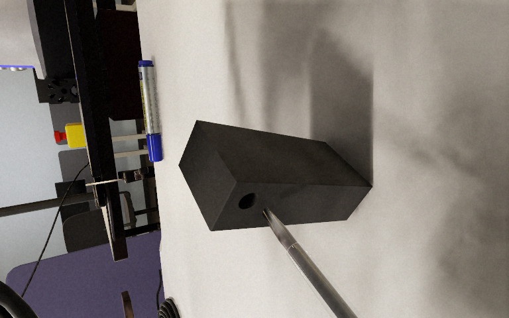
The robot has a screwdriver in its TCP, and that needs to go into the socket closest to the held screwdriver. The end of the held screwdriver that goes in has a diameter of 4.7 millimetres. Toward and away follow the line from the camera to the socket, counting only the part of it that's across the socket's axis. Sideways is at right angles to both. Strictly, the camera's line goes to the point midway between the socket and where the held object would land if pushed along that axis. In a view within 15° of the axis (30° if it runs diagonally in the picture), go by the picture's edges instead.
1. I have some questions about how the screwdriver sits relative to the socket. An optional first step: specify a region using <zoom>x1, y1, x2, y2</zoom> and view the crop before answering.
<zoom>210, 178, 350, 318</zoom>
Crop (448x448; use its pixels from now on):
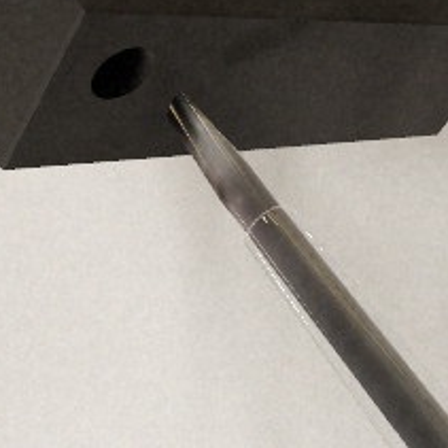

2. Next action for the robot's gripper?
Swing the screwdriver's back end 3.3° left, pivoting on its leading end. Shift the screwdriver 2.2 mm left and 4.7 mm closer to the camera. Then guide it straight in.
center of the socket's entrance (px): (122, 73)
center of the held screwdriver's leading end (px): (173, 103)
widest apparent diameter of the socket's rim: 71 px
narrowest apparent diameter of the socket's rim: 41 px
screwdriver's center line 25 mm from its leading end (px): (361, 345)
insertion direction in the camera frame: [-0.46, -0.60, 0.65]
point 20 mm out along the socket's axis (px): (248, 269)
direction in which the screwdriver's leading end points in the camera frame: [-0.50, -0.57, 0.65]
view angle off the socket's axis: 55.0°
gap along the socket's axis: 2.3 mm
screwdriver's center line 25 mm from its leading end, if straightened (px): (345, 358)
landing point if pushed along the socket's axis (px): (161, 85)
